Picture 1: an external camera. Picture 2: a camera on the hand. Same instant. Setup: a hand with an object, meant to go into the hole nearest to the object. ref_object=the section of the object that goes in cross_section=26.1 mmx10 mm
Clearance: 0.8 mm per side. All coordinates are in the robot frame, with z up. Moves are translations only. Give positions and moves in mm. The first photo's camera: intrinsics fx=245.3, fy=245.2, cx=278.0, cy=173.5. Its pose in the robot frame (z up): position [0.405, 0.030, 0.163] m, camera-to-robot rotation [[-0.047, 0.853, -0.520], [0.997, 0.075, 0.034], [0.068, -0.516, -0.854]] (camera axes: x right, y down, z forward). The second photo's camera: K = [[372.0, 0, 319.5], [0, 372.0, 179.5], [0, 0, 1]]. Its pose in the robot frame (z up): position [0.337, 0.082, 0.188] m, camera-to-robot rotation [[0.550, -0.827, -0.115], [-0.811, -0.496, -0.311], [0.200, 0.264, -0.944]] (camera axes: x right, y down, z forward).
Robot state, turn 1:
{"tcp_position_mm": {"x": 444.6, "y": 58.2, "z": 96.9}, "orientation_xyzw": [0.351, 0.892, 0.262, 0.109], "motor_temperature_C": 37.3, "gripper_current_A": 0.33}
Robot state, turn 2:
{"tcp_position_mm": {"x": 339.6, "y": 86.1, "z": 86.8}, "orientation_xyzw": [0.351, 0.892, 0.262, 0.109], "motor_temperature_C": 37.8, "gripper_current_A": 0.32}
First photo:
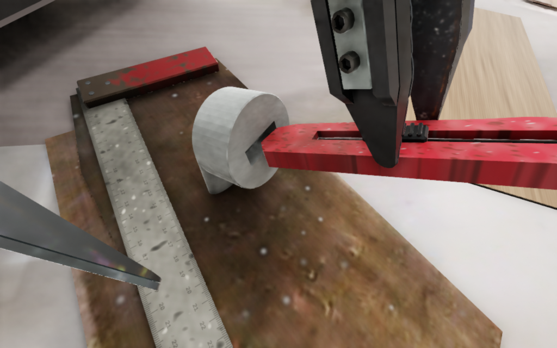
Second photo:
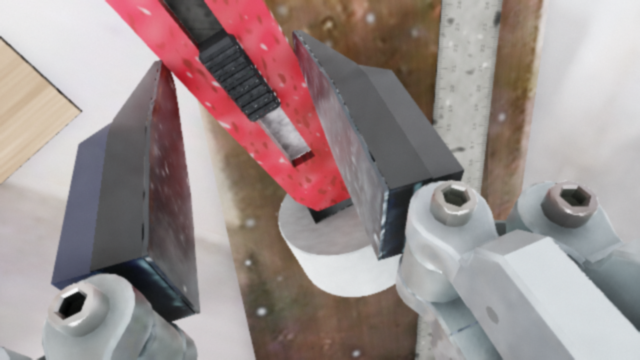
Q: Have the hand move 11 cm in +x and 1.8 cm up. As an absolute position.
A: {"x": 449.6, "y": 86.1, "z": 104.8}

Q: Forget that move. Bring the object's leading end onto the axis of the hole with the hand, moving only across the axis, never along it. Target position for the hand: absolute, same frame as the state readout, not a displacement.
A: {"x": 339.6, "y": 86.2, "z": 86.7}
